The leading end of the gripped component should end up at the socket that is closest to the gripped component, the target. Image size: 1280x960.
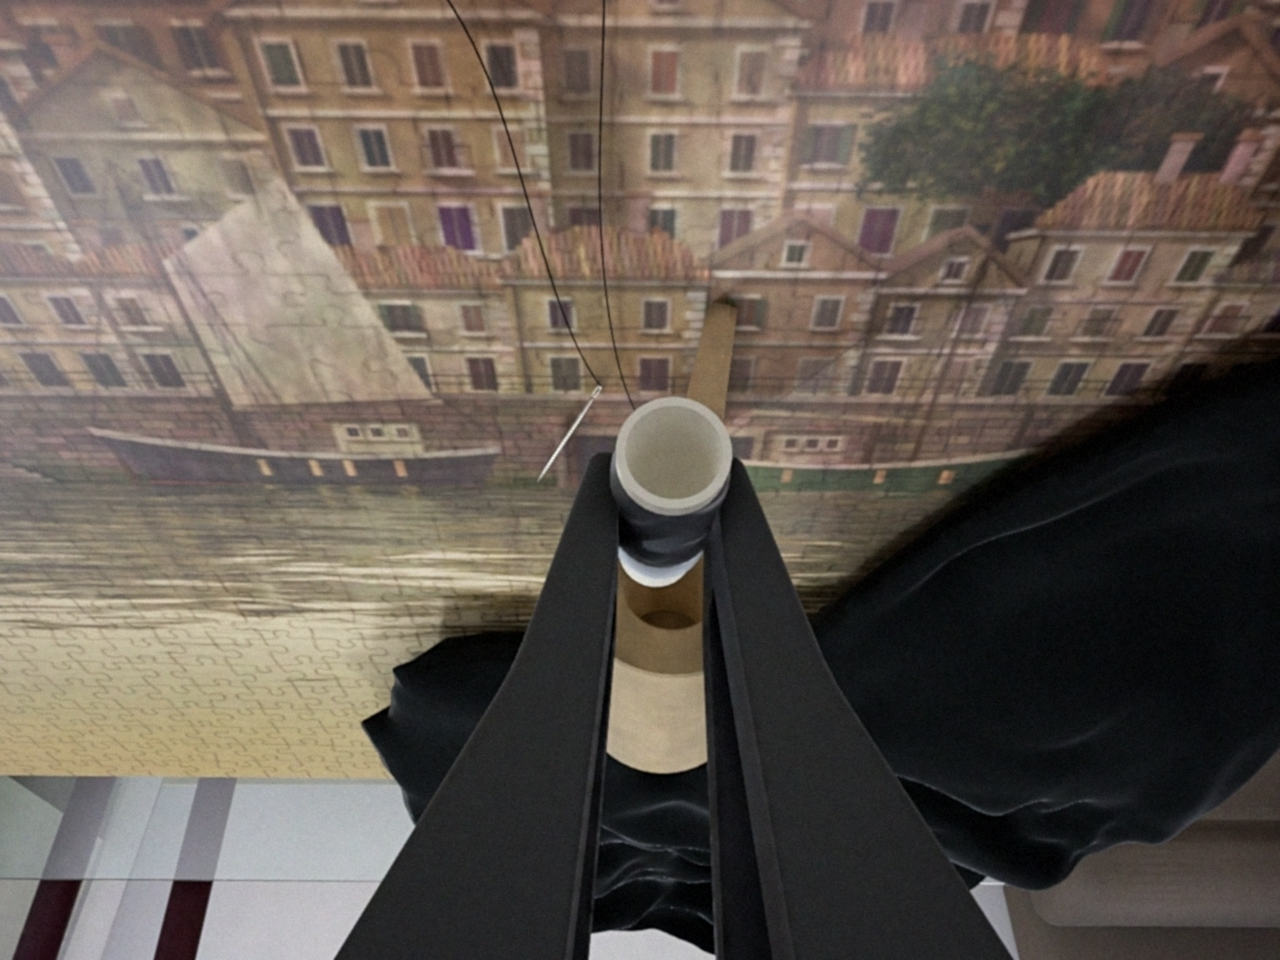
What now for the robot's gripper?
Swing the gripped component's tail end 24° away from the viewer, pivoting on its leading end. Move the gripped component 2.8 mm to the right and 0.9 mm toward the viewer. Then push it straight in.
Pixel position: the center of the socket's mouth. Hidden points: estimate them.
(670, 587)
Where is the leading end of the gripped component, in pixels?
(656, 549)
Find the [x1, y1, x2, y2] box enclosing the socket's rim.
[622, 548, 718, 629]
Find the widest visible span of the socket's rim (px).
96 px
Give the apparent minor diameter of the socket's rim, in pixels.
81 px
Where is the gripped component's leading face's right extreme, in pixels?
(693, 552)
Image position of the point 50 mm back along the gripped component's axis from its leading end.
(672, 458)
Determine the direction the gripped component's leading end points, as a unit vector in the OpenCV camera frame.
[-0.02, 0.26, 0.97]
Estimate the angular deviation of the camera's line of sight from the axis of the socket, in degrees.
32°
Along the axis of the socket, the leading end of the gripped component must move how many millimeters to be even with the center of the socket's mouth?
9.3 mm
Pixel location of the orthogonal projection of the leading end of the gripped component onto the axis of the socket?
(673, 555)
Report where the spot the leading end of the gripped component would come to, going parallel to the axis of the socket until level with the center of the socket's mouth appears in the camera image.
(654, 581)
